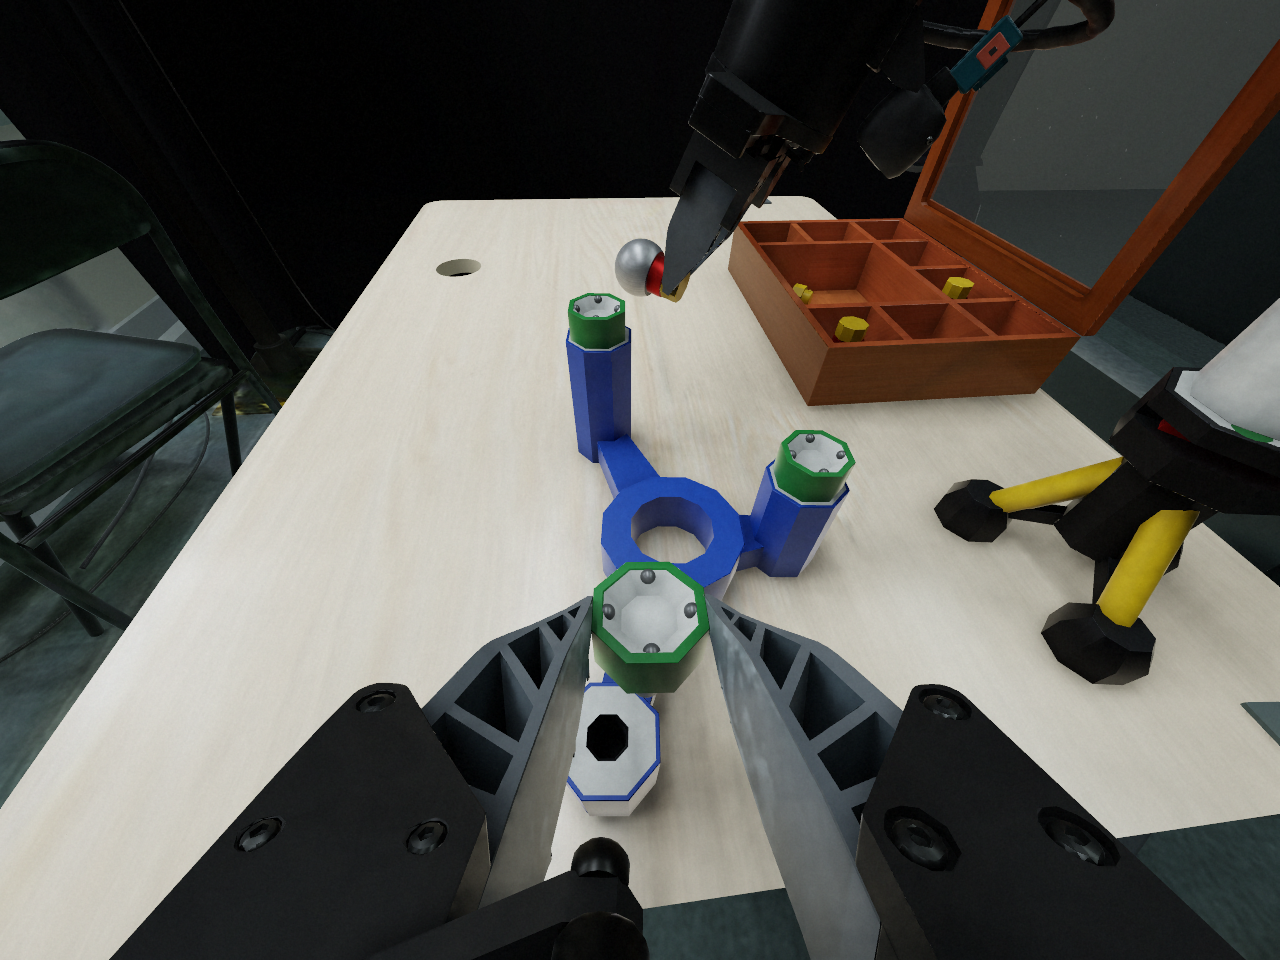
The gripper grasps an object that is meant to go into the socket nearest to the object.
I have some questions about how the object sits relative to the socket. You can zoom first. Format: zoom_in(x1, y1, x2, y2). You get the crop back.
zoom_in(540, 600, 730, 790)
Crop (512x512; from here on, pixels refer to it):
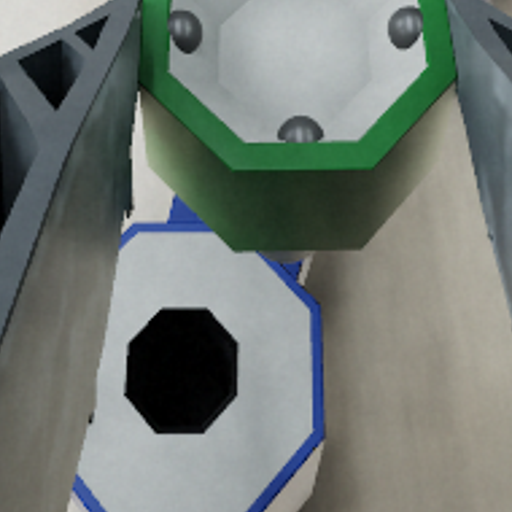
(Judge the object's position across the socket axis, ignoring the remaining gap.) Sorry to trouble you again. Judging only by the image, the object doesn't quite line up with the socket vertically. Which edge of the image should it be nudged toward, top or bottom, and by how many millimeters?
Bottom, 11.5 mm
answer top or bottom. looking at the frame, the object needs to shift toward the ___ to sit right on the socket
bottom
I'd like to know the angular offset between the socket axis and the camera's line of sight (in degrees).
13
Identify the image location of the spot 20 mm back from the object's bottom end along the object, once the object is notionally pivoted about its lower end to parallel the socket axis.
[290, 161]
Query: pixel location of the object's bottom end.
[285, 223]
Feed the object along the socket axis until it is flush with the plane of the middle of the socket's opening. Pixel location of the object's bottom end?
[281, 273]
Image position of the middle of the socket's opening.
[181, 369]
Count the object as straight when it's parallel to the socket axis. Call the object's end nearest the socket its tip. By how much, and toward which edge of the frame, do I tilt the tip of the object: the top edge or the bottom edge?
5° toward the top edge
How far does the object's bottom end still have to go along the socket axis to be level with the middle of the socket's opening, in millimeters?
Unclear when looking along the axis: about 16 to 35 mm. A side view would help.
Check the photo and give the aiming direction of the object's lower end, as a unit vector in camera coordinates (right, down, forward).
[-0.01, 0.74, 0.67]
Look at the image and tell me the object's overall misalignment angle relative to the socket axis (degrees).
5
